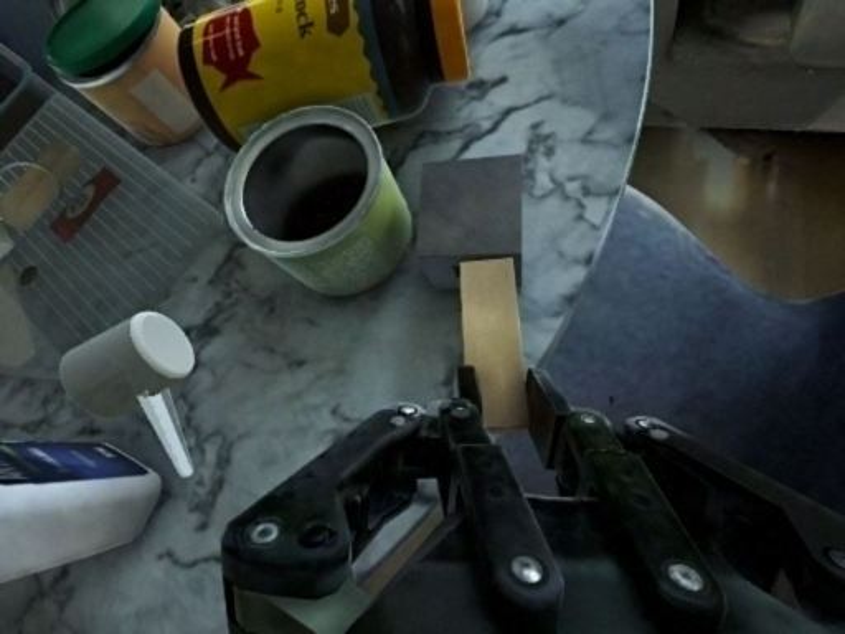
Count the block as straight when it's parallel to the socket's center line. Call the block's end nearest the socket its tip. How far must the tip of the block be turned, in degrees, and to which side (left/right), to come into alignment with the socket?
5 degrees, right

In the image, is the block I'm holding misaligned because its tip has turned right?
No

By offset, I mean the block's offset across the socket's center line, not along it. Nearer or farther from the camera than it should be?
nearer

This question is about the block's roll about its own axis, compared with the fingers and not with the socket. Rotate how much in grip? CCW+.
-11°

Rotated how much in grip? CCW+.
+11°

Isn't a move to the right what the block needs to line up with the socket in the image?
No

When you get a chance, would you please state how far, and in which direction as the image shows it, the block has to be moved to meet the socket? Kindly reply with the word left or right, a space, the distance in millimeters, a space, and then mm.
left 3.3 mm

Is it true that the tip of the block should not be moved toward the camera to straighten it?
No

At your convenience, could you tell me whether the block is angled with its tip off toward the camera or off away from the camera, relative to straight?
Away

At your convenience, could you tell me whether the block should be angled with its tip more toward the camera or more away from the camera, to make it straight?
Toward
